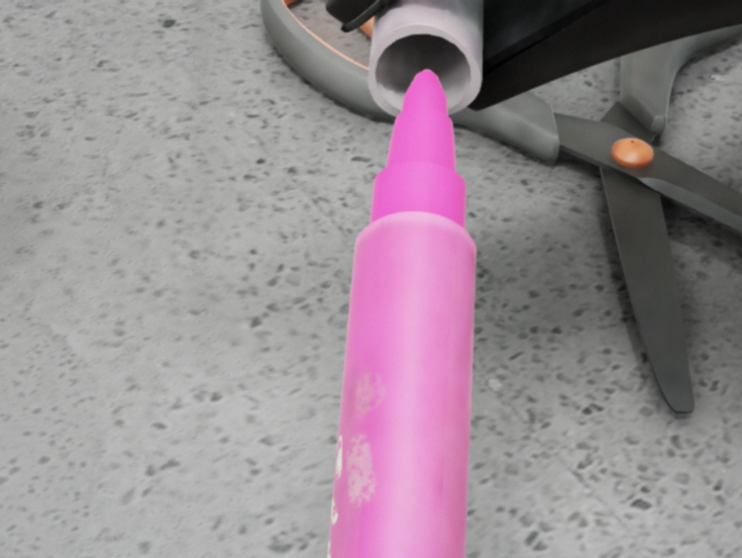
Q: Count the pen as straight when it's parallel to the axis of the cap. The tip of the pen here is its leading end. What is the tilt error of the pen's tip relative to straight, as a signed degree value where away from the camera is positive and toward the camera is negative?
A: -19°
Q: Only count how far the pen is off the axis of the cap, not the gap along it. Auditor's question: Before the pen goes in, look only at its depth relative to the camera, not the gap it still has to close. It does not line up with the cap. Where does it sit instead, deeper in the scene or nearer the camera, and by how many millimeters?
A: Nearer the camera, 1 mm
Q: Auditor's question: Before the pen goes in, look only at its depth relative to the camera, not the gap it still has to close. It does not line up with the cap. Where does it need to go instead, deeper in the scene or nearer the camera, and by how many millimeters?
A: Deeper in the scene, 1 mm
